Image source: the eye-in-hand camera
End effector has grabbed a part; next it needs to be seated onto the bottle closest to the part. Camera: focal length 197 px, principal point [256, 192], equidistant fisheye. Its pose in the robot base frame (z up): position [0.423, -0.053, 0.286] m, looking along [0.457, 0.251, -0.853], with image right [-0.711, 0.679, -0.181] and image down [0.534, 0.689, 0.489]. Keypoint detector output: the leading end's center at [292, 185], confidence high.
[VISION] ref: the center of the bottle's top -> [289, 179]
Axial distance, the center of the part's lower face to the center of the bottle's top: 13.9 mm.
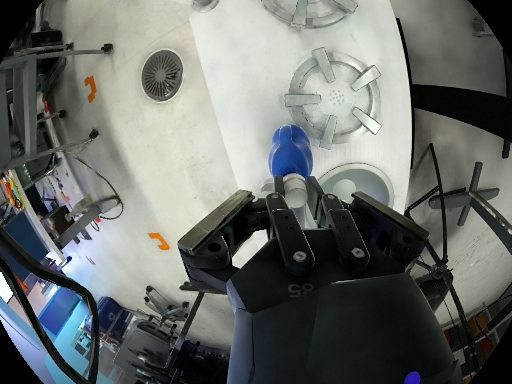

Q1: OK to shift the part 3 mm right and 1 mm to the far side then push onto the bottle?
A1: Not yet. That move goes the wrong way. Swing the part's tail end 8 degrees left and 2 degrees to the far side, pivoting on its leading end. Shift the part 3 mm left and 1 mm to the far side. Then guide it straight on.
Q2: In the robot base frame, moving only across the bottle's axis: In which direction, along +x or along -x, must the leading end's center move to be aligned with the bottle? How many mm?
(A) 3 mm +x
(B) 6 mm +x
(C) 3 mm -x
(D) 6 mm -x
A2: A
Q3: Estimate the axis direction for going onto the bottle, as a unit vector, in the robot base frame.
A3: [0.00, 0.00, -1.00]
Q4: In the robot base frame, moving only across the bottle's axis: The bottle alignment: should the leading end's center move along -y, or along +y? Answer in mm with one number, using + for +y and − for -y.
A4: -2
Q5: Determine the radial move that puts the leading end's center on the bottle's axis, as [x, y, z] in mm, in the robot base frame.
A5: [2.8, -1.6, 0.0]
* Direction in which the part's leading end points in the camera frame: [0.05, -0.46, 0.89]
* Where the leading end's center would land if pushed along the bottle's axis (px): [293, 179]
